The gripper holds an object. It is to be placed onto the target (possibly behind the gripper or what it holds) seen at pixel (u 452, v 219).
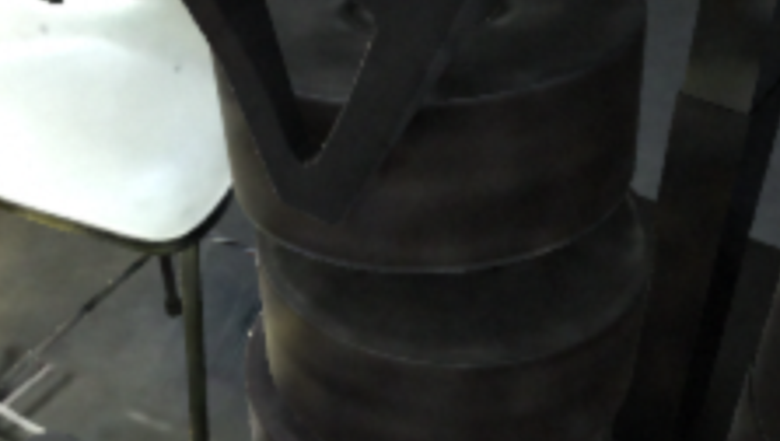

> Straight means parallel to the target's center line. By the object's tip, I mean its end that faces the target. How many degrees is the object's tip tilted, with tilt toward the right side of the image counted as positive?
3.2°
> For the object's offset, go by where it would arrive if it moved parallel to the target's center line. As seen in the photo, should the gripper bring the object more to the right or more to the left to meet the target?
It should bring it more to the right.
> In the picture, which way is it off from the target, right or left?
left
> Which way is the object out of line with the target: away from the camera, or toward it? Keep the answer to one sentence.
It is out of line away from the camera.
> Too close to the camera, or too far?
Too far.
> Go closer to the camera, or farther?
Closer.
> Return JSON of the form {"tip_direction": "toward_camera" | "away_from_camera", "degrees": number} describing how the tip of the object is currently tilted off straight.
{"tip_direction": "toward_camera", "degrees": 5.2}
